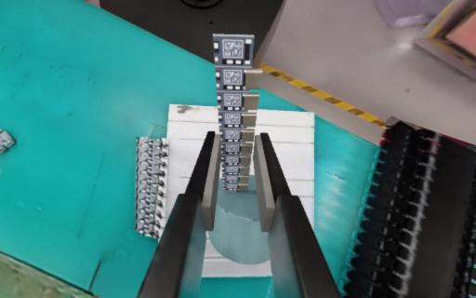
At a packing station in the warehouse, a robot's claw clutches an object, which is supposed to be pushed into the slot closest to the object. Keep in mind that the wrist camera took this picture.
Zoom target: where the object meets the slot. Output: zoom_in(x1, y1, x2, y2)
zoom_in(170, 110, 310, 250)
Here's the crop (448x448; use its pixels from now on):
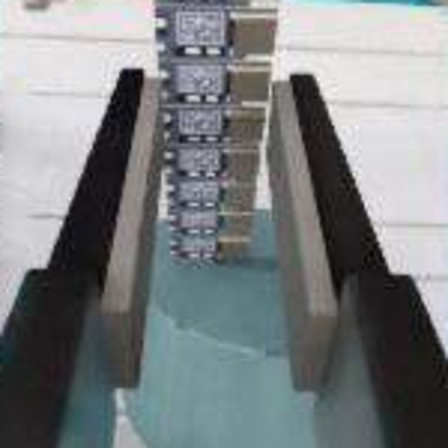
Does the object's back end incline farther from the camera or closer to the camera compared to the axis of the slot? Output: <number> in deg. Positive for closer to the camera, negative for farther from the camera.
28
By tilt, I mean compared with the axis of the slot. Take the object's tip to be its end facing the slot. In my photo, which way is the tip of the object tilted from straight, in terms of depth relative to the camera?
Away from the camera
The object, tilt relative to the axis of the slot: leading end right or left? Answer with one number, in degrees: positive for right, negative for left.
2
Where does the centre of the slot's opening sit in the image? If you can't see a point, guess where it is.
(259, 263)
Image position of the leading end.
(208, 257)
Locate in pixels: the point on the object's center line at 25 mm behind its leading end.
(209, 198)
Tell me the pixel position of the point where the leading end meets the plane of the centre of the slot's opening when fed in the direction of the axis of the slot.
(208, 260)
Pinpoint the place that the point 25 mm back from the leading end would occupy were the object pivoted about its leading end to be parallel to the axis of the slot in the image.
(219, 166)
